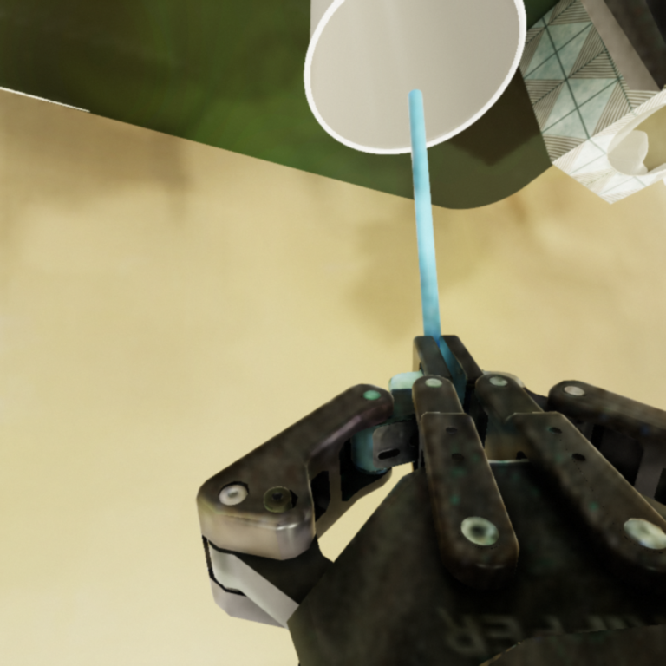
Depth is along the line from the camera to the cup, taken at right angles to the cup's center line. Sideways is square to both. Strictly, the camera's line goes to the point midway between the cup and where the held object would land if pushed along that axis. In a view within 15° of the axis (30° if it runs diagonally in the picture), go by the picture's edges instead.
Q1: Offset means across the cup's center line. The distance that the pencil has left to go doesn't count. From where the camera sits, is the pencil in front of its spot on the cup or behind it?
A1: behind
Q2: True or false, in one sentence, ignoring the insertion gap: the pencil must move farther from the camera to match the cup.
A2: False, it must not move farther from the camera.
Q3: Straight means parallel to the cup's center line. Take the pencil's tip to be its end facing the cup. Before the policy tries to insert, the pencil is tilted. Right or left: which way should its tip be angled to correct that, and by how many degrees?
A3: Left, 6.6 degrees
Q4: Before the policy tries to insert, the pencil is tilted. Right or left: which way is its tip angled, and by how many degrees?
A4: Right, 6.6 degrees
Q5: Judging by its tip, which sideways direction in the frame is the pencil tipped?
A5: Right
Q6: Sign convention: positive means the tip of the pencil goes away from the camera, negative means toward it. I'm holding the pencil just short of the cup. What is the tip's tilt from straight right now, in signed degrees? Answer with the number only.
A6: -2.1
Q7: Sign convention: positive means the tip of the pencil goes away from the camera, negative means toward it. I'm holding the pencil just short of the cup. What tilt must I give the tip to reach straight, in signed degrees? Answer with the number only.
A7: 2.1
